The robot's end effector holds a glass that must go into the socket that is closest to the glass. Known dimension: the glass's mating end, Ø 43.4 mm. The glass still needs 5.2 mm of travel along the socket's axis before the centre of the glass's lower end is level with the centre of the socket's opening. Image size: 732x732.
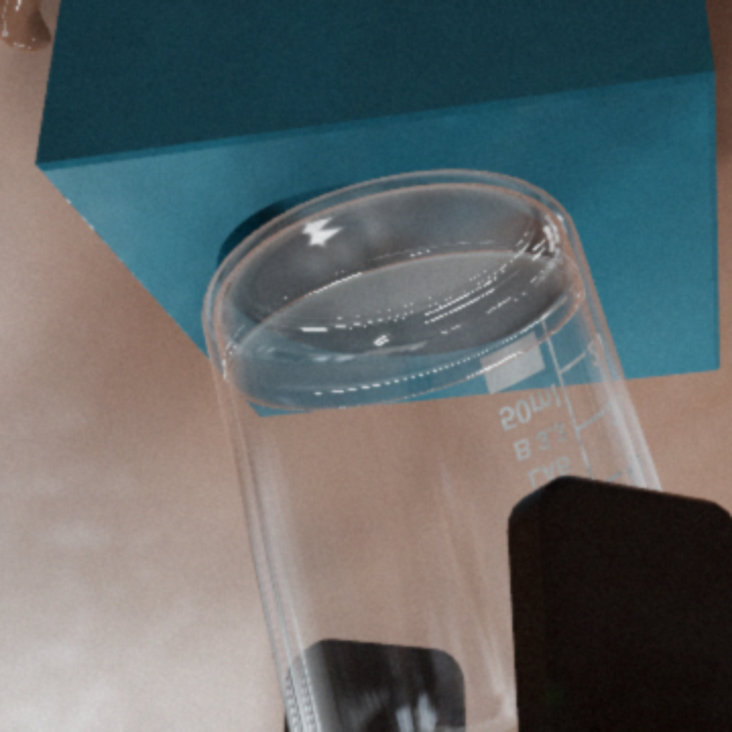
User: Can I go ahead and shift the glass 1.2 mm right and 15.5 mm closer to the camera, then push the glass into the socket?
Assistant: No. That move goes the wrong way. Tilt the glass's back end 14.0° left and 5.4° closer to the camera, pivoting on its leading end. Shift the glass 1.2 mm right and 15.5 mm farther from the camera. Then guide it straight in.
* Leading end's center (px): [384, 252]
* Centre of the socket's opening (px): [394, 280]
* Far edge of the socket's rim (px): [393, 356]
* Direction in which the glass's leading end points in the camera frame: [-0.27, -0.91, 0.32]
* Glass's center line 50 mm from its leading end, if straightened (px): [381, 694]
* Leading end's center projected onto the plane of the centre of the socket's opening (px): [384, 214]
